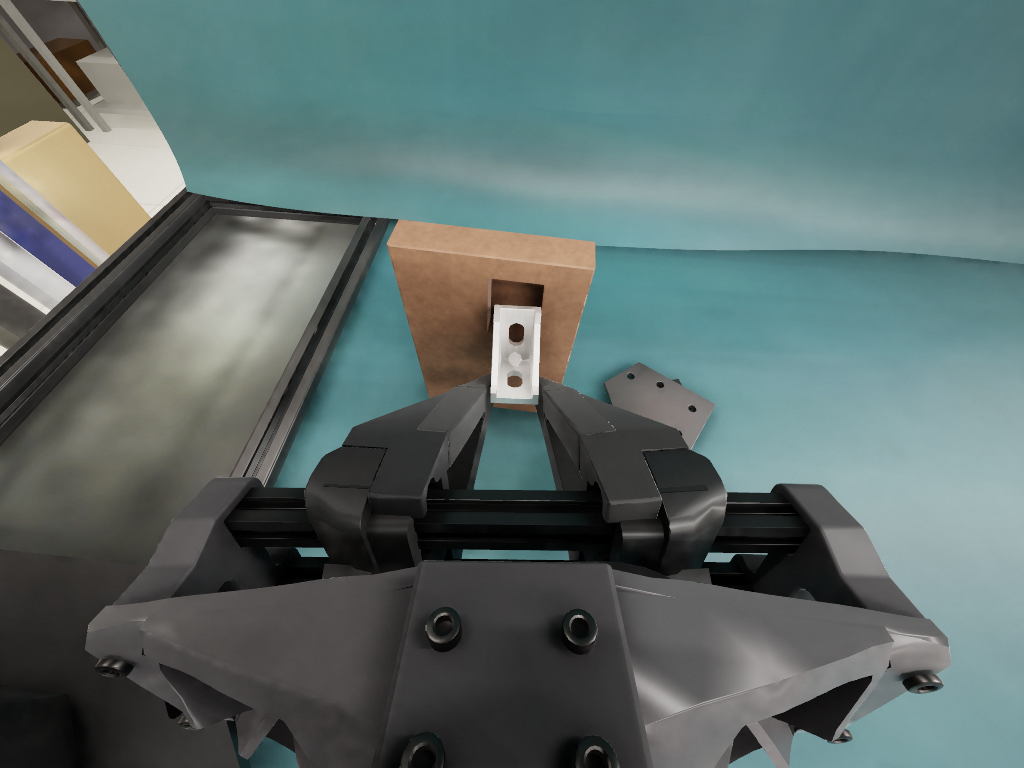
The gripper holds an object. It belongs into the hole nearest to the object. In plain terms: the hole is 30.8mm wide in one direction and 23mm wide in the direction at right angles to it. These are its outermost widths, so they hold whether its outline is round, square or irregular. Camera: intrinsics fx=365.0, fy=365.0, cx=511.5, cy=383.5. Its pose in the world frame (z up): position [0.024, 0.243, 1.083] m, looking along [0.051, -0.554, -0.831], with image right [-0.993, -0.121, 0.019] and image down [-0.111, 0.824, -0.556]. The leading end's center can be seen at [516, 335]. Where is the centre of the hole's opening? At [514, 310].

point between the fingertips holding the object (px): [514, 384]
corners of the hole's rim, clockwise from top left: [486, 278], [546, 285], [537, 338], [487, 332]
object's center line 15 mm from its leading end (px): [515, 355]
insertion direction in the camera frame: [0.12, -0.82, 0.55]
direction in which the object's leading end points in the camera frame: [0.02, -0.64, 0.77]
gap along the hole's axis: 6.6 mm
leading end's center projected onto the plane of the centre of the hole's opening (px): [517, 323]
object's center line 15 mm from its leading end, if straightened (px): [511, 363]

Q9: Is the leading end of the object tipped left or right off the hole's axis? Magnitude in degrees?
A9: 4° left

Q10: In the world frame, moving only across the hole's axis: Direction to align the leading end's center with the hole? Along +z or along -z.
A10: +z

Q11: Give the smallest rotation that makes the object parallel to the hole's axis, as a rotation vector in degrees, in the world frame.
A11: [-16, 0, -6]

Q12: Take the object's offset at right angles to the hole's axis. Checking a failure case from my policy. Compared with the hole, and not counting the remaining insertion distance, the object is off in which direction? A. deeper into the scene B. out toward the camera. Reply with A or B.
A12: A

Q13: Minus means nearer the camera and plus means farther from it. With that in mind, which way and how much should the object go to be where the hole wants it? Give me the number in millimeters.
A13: -7.4 mm

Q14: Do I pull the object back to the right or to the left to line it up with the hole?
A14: left

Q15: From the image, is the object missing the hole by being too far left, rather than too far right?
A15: No

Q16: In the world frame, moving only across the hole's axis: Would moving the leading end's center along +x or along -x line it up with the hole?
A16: +x

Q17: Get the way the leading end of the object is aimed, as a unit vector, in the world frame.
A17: [0.10, -0.95, -0.28]

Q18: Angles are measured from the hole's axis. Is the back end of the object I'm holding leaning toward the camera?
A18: Yes.

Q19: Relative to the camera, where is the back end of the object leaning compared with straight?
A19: Toward the camera
